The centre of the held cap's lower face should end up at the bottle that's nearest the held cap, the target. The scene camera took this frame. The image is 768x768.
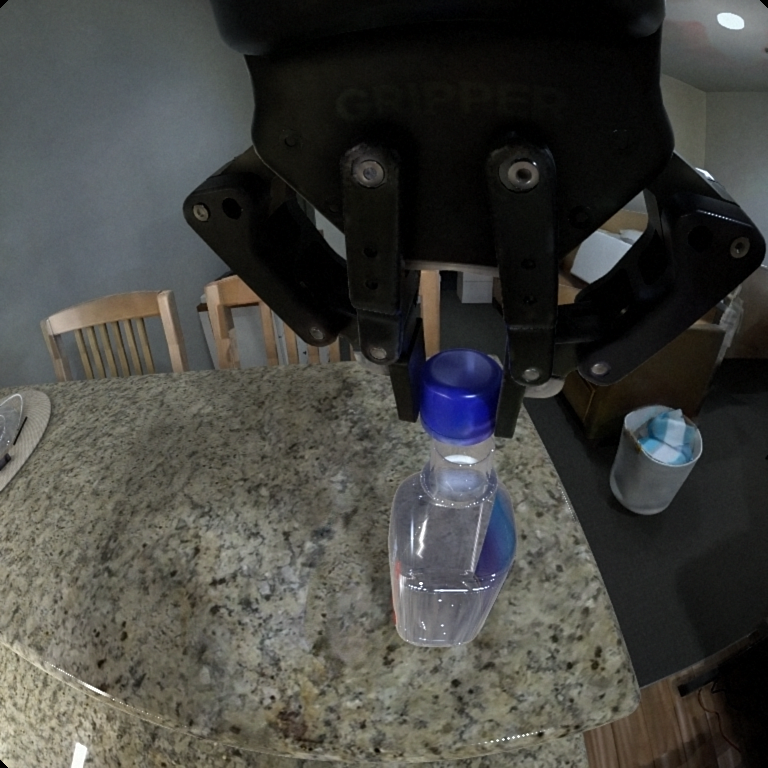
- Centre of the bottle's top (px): (463, 444)
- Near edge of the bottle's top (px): (461, 467)
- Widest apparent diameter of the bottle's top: 64 px
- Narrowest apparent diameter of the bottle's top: 44 px
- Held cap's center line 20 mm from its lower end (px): (462, 376)
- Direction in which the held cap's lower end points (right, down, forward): [0.08, 0.77, 0.63]
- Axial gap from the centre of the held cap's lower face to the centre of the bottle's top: 7.9 mm
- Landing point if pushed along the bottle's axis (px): (457, 432)
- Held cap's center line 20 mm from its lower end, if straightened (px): (463, 373)
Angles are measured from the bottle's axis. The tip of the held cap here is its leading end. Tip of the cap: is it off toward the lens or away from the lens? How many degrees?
Away from the lens, 6°
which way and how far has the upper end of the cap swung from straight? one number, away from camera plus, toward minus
-6°
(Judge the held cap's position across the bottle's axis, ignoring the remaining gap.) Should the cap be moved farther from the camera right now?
No
